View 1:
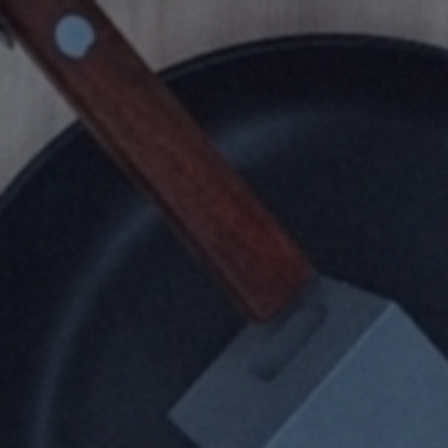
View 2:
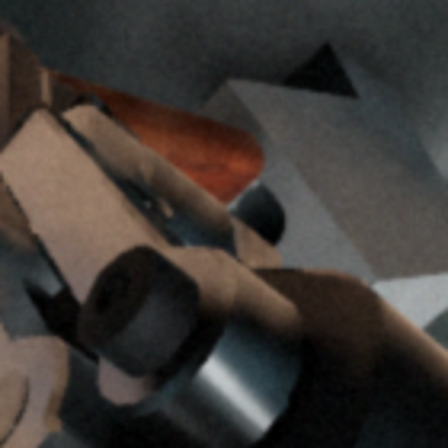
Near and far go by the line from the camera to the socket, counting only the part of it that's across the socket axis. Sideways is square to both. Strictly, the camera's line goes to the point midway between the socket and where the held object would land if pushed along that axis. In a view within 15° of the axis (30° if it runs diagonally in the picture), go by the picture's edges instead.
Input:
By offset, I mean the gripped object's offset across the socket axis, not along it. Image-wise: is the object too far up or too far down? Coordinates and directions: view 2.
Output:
Too far up
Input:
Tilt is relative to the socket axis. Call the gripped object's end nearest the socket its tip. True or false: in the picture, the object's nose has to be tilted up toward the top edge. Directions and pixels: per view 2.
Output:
True
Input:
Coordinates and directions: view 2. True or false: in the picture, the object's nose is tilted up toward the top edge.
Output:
False
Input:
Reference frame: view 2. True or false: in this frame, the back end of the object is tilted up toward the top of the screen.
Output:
True
